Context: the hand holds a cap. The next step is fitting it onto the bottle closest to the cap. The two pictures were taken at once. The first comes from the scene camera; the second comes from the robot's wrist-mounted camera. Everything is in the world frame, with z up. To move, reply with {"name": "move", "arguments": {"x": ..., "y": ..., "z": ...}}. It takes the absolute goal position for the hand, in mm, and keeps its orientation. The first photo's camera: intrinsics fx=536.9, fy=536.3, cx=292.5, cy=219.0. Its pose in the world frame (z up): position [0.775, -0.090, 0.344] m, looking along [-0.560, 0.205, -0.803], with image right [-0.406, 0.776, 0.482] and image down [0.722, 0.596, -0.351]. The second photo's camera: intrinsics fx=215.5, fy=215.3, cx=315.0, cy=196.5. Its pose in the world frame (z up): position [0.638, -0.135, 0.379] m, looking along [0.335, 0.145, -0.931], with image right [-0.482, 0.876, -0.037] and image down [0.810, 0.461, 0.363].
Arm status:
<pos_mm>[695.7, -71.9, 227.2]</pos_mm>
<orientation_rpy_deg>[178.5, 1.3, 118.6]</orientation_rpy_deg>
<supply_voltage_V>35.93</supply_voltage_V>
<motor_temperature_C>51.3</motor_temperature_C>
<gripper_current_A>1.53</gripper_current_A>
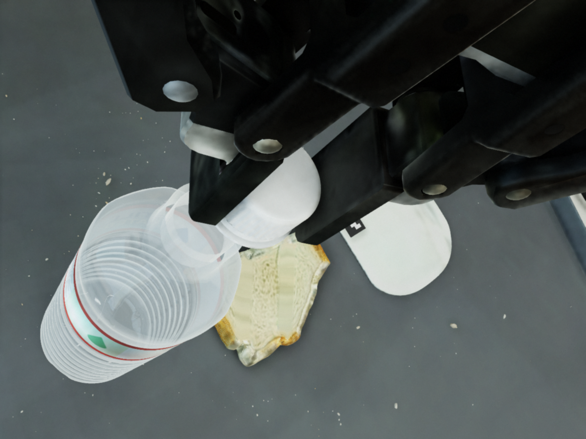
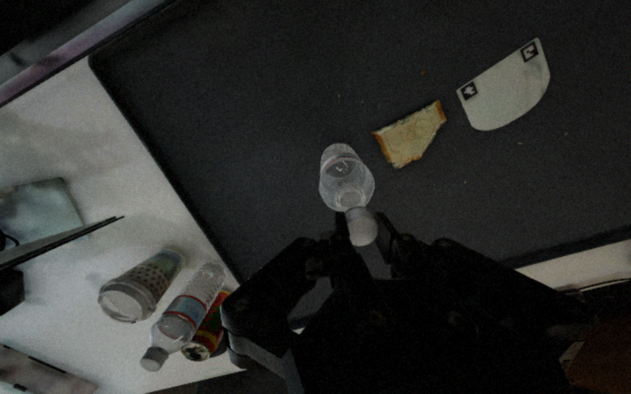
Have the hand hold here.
{"name": "move", "arguments": {"x": 695.7, "y": -71.9, "z": 227.2}}
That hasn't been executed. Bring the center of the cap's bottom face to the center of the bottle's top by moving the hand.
{"name": "move", "arguments": {"x": 692.8, "y": -75.6, "z": 199.4}}
